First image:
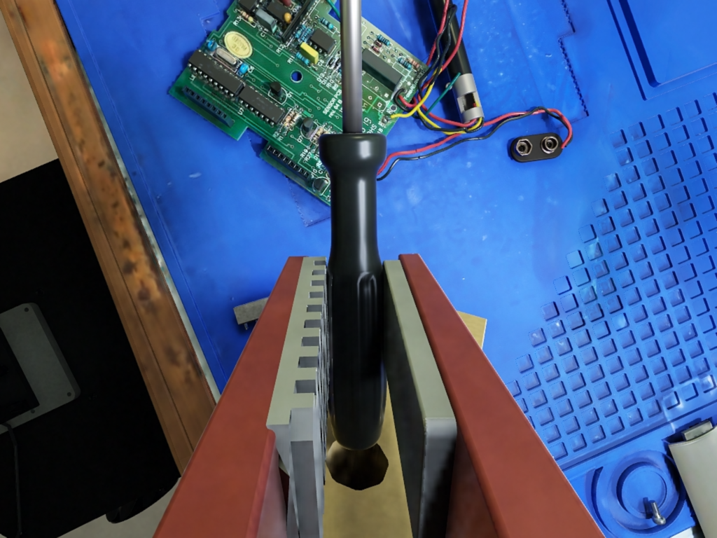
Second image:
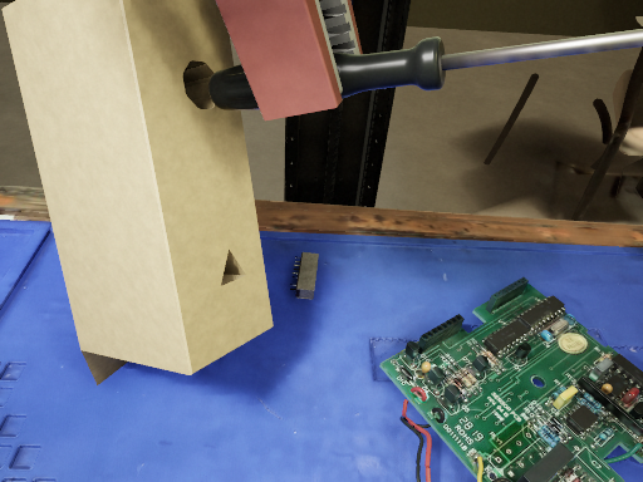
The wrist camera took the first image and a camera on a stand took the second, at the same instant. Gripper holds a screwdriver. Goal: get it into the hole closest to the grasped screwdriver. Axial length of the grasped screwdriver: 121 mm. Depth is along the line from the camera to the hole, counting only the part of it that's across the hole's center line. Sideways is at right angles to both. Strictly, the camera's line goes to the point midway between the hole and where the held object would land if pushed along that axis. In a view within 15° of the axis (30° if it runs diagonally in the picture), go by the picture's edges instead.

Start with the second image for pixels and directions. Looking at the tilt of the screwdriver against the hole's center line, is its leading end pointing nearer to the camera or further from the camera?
nearer
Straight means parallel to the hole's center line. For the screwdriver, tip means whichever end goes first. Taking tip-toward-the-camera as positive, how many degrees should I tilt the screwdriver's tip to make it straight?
-8.6 degrees
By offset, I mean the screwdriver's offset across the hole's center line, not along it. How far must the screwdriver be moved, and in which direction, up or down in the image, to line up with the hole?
2 mm up
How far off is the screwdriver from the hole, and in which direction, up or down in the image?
2 mm down
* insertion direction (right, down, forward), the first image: [-0.12, 0.90, 0.43]
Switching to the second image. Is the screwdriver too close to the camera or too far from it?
Too far
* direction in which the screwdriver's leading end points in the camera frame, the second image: [-0.92, -0.02, 0.40]
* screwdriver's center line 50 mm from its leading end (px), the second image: (401, 68)
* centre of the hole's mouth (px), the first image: (357, 460)
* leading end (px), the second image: (216, 91)
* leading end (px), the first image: (357, 438)
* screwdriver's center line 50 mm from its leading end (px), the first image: (353, 190)
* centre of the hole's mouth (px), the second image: (202, 85)
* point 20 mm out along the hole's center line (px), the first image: (370, 384)
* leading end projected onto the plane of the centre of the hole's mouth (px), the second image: (206, 93)
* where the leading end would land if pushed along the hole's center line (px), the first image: (355, 450)
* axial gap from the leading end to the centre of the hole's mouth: 0.004 m
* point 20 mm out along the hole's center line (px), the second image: (258, 70)
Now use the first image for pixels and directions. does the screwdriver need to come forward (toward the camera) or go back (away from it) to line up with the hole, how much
forward, 2 mm
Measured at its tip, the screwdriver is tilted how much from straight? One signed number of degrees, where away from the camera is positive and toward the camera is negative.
-5.7°
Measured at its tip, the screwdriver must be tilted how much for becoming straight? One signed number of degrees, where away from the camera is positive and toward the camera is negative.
+5.7°
